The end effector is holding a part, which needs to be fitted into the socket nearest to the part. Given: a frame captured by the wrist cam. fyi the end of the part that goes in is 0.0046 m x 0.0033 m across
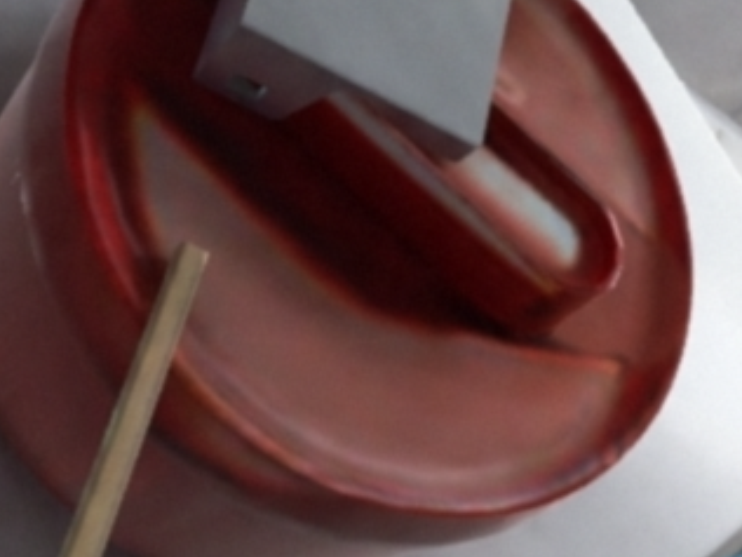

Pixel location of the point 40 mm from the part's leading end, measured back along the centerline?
(106, 490)

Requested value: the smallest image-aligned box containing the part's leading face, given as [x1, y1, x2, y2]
[174, 239, 210, 262]

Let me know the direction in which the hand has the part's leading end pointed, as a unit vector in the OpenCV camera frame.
[0.24, -0.74, 0.63]

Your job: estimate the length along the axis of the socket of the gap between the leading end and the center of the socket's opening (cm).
3.0 cm

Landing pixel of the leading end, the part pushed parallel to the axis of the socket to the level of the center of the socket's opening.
(243, 93)

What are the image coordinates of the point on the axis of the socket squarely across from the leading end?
(194, 245)

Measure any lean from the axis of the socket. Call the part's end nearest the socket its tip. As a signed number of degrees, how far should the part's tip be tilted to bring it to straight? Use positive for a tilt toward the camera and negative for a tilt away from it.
+5.5°

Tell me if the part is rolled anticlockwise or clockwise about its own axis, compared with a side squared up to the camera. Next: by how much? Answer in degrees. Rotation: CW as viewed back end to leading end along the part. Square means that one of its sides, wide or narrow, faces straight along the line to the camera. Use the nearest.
Unclear from this view: probably between 20.0 deg clockwise and 13.0 deg anticlockwise. I'd look again from closer, or from another side.

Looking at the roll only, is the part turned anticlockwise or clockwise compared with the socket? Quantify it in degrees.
Can't tell exactly from this view: probably between 26.0 deg clockwise and 6.0 deg anticlockwise. I'd look again from closer, or from another side.

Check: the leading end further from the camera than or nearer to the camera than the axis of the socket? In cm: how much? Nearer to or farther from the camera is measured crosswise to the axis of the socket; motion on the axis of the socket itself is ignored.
further, 0.2 cm

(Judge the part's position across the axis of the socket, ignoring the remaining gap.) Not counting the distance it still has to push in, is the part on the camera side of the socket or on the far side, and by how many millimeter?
On the far side, 2 mm.
